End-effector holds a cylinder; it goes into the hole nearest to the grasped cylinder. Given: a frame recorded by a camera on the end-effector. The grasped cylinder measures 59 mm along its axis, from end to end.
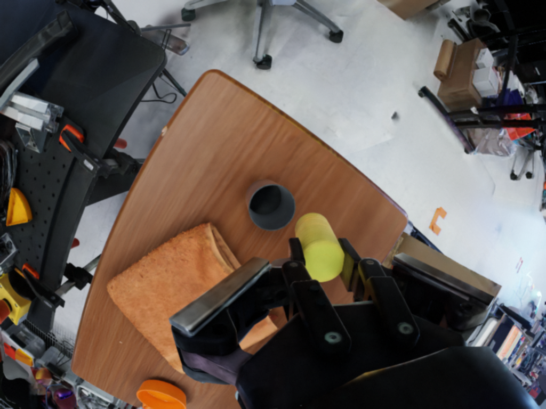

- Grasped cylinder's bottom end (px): (312,229)
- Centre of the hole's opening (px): (272,207)
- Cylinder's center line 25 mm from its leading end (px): (315,241)
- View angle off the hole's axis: 15°
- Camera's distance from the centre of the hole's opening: 22.3 cm
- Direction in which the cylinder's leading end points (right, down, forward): [0.04, -0.26, 0.96]
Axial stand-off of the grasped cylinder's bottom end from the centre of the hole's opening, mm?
Unclear from nearly end-on: about 8 to 32 mm. A look from the side would settle it.
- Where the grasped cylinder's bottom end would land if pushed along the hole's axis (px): (303,221)
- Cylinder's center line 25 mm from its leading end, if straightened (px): (322,238)
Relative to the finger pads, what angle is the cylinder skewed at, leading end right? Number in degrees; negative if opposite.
2
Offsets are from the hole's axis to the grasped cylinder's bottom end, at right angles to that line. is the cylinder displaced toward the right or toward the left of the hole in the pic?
toward the right
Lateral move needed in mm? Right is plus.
-30.1 mm
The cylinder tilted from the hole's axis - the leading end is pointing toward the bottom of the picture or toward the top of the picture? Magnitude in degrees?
5° up
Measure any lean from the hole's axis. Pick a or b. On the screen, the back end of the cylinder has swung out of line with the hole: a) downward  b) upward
a
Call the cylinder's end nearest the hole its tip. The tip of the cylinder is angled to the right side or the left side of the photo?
It is angled to the right side.
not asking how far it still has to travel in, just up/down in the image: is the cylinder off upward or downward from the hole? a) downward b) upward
a
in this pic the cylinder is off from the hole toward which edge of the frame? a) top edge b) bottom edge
b
